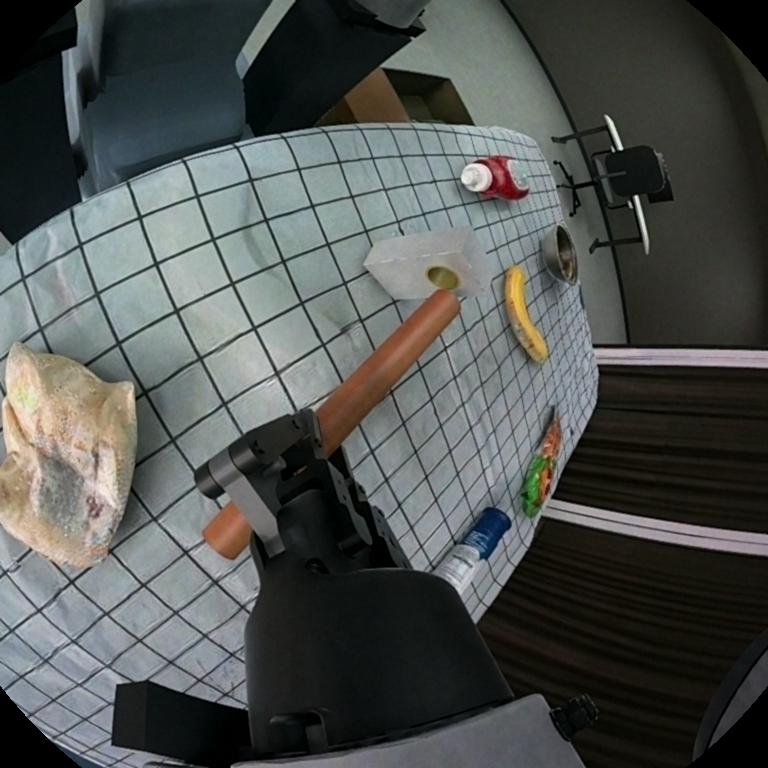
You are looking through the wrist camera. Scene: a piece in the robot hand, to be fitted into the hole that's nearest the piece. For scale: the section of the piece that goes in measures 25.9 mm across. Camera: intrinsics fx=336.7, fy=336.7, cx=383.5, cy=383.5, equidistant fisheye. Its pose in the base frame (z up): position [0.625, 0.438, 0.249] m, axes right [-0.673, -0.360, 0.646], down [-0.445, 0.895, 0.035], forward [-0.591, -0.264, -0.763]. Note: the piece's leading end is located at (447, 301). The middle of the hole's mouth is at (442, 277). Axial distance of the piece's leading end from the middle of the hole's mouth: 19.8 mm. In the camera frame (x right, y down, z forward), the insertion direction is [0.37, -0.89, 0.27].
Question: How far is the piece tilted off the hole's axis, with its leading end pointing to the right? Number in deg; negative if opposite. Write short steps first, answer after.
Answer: Leading end at (447, 301)
50 mm back along its center line: (411, 339)
If it were straight, that would be at (428, 355)
The difference has a component of 21.1 px to the left
At about 1.37 px/mm, that's 21.1 / 1.37 = 15.4 mm
Its rear end leans asin(15.4 / 50) = 18° that way, so its leading end points to the right
Answer: 18
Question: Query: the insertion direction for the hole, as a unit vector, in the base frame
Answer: [-0.01, -1.00, 0.00]
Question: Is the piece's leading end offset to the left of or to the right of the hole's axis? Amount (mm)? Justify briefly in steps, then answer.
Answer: Leading end at (447, 301), hole at (442, 277)
Gap along the axis ≈ 19.8 mm
Pushed straight in, it lands at (454, 282)
Its miss has a component of 12.7 px to the right
Scale that way ≈ 1.21 px/mm
Offset = 12.7 / 1.21 = 10.5 mm
Answer: right, 10.5 mm
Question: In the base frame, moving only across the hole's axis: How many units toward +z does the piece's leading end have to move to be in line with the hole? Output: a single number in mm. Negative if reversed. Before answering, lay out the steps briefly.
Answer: Move to the right ≈ -10.5 mm, along [-0.74, 0.01, 0.67]
Move further from the camera ≈ -0.7 mm, along [-0.67, 0.00, -0.74]
z: -10.5 × 0.67 + -0.7 × -0.74 = -6.5 mm
Answer: -6.5
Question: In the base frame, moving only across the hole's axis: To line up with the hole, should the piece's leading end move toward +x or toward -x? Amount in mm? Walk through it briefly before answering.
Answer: Move to the right ≈ -10.5 mm, along [-0.74, 0.01, 0.67]
Move further from the camera ≈ -0.7 mm, along [-0.67, 0.00, -0.74]
x: -10.5 × -0.74 + -0.7 × -0.67 = 8.2 mm
Answer: +x, 8.2 mm
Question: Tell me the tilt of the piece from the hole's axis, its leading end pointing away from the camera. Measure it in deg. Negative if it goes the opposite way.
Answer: 10
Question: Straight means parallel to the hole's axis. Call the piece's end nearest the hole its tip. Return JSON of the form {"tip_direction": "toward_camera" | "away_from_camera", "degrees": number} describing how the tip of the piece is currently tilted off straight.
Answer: {"tip_direction": "away_from_camera", "degrees": 10}
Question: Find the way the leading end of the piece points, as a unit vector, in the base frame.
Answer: [-0.35, -0.93, 0.08]
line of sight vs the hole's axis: 54°
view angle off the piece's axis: 49°
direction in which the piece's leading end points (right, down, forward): [0.62, -0.68, 0.39]
